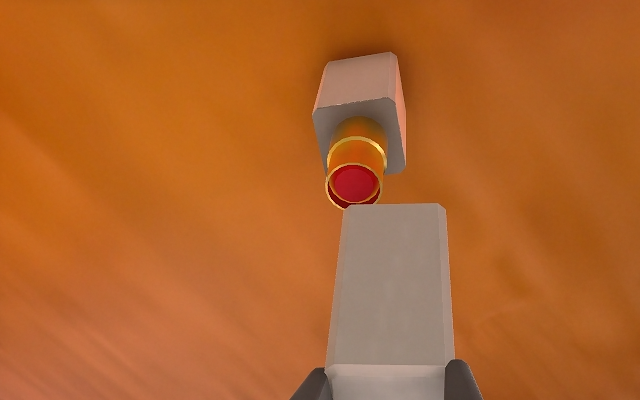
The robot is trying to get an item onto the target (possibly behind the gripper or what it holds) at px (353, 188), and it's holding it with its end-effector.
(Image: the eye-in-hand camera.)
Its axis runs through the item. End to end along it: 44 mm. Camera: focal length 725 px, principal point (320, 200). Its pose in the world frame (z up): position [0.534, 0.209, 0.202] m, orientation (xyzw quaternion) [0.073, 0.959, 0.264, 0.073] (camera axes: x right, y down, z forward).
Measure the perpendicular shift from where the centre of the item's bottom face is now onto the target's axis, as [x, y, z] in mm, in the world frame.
[8.8, -7.5, 0.0]
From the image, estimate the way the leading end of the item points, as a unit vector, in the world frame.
[-0.02, -0.11, -0.99]
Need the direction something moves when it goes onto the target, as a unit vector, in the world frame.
[0.00, 0.00, -1.00]
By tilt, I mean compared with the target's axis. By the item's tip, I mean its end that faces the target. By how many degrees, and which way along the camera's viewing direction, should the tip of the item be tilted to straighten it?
6° away from the camera
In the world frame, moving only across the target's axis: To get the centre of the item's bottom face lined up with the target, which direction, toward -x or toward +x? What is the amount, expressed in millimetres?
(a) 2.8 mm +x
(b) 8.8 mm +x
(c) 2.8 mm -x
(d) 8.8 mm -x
b
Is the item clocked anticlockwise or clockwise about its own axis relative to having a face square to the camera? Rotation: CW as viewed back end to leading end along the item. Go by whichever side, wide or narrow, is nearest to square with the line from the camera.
anticlockwise
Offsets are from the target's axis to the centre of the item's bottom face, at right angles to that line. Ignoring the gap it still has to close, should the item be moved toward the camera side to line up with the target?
Yes
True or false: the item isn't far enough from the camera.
False
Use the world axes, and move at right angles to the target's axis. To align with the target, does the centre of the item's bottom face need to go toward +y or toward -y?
-y
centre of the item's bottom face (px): (395, 242)
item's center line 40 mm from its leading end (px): (391, 393)
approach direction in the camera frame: [0.10, -0.52, 0.85]
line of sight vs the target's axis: 30°
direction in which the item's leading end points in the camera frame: [0.10, -0.61, 0.79]
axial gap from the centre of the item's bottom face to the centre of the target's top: 12.7 mm
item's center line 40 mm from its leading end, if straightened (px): (392, 376)
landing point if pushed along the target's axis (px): (396, 211)
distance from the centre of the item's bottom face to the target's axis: 11.6 mm
